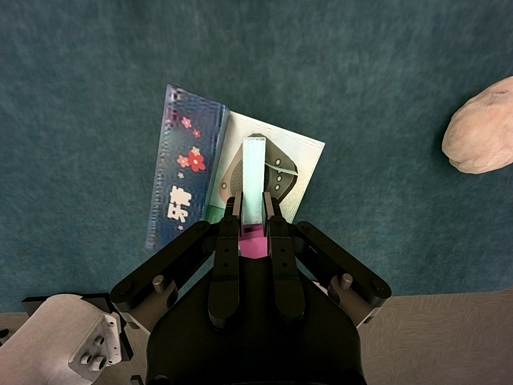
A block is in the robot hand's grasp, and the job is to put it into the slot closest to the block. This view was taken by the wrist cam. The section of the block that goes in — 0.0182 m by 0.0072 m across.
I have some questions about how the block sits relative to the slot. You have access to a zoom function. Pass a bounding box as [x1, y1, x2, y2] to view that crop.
[200, 140, 300, 240]
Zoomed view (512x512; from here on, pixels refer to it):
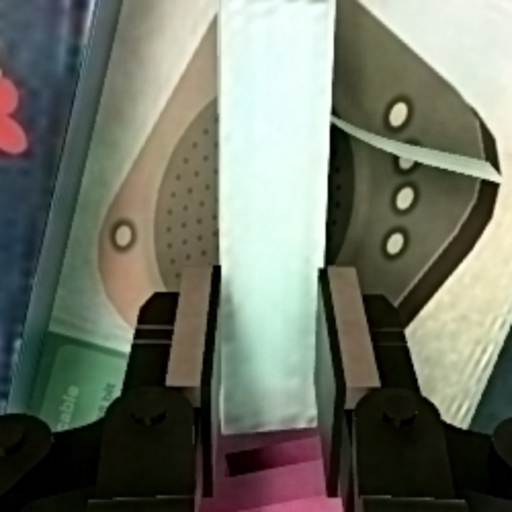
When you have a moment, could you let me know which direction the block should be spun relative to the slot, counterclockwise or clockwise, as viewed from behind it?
Clockwise
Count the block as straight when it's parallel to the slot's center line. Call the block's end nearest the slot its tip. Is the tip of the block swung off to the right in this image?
No.
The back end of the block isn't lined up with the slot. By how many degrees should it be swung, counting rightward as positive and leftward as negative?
-11°
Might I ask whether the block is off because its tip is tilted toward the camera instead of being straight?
No
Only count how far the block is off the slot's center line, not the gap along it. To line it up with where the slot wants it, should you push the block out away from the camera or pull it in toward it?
Pull in
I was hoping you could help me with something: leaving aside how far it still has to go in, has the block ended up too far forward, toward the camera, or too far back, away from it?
back
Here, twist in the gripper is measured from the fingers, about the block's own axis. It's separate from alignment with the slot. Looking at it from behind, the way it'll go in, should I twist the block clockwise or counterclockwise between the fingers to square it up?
clockwise
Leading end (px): x=267, y=424
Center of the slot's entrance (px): x=275, y=456
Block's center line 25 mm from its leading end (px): x=269, y=301
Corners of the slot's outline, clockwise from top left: x=224, y=454, x=323, y=435, x=328, y=457, x=224, y=478
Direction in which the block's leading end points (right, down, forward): [-0.02, 0.94, 0.33]
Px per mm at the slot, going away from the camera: 2.6
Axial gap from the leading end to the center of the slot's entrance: 5.9 mm
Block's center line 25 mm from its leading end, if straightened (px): x=241, y=303
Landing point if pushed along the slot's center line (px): x=273, y=450
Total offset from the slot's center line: 2.1 mm
